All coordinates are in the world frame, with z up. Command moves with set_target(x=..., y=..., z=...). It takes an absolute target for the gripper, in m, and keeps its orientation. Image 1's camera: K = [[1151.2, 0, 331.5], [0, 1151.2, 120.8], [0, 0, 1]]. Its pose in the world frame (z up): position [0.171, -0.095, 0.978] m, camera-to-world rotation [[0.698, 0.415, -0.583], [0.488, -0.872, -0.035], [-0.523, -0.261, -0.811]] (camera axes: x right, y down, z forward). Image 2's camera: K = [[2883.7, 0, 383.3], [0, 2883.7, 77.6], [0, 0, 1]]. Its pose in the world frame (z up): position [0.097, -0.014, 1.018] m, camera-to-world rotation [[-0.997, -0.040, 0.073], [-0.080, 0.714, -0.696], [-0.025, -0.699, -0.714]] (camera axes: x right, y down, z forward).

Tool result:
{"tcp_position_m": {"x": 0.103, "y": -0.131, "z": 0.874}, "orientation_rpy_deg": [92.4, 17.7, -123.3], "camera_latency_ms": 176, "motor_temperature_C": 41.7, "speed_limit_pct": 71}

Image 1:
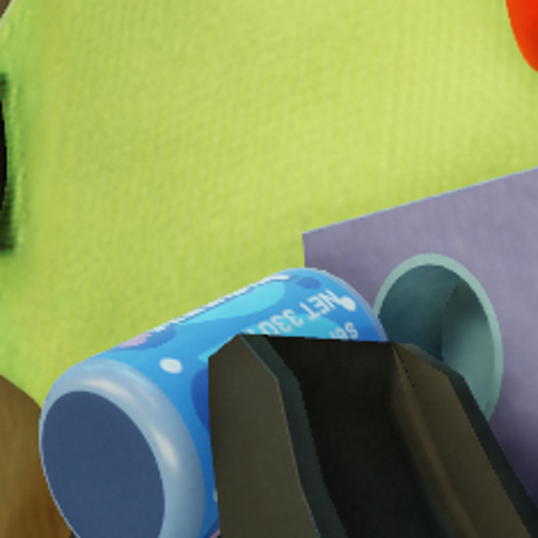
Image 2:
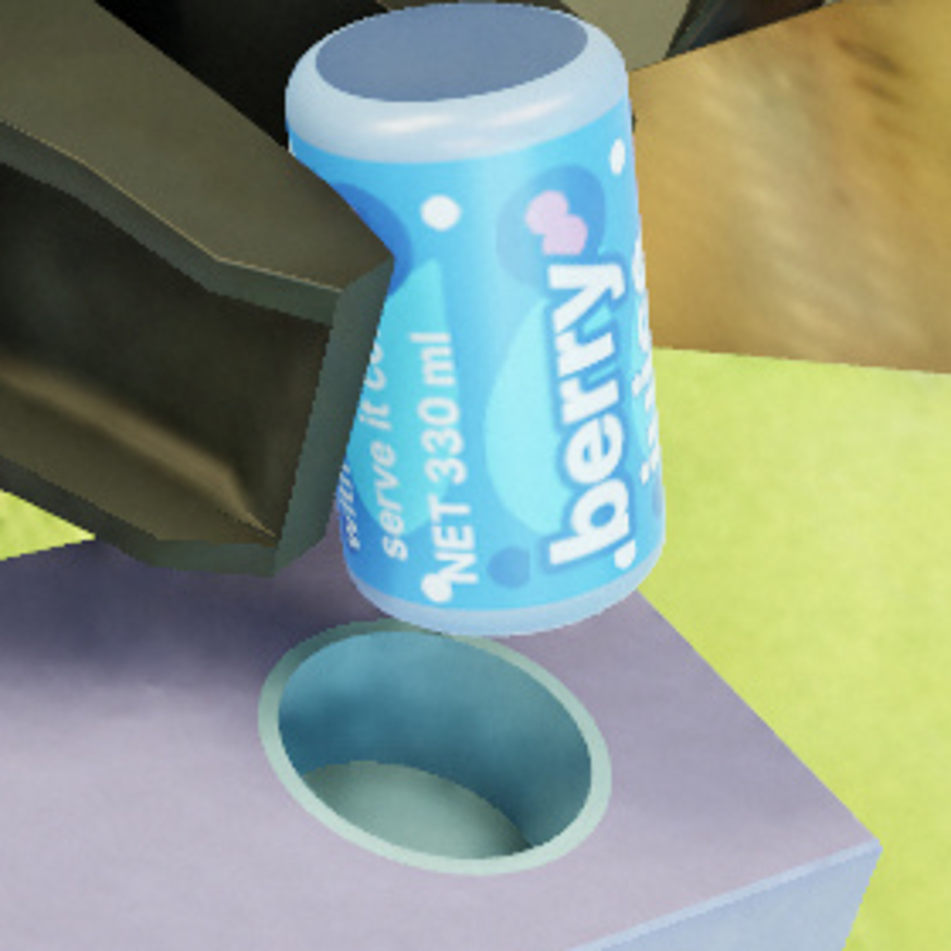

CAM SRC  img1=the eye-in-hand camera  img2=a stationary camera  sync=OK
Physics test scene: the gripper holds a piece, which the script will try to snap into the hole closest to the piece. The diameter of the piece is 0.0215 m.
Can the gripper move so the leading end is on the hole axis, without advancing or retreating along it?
set_target(x=0.104, y=-0.132, z=0.874)
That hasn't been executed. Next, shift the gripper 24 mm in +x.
set_target(x=0.127, y=-0.131, z=0.874)
